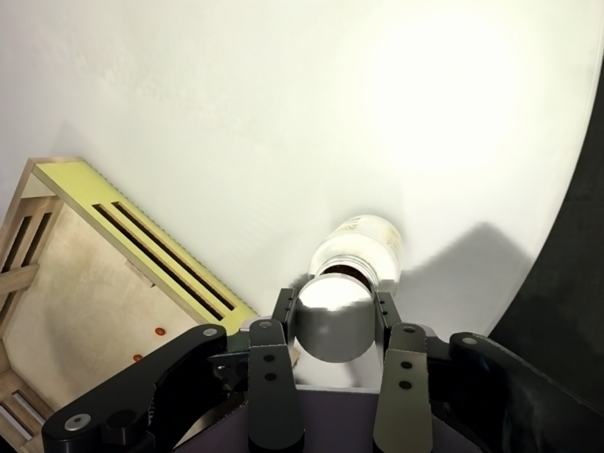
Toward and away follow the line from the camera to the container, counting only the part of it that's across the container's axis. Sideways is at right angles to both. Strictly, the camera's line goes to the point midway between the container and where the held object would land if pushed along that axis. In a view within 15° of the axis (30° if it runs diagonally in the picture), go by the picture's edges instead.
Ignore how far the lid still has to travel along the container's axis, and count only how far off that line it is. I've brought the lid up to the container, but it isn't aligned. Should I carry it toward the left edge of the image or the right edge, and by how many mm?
The left edge, 2 mm
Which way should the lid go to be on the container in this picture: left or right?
left
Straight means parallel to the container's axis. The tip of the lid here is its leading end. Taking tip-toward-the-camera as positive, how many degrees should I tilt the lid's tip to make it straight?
15 degrees
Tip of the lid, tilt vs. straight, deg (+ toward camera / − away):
-15°
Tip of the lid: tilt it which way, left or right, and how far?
7° to the right
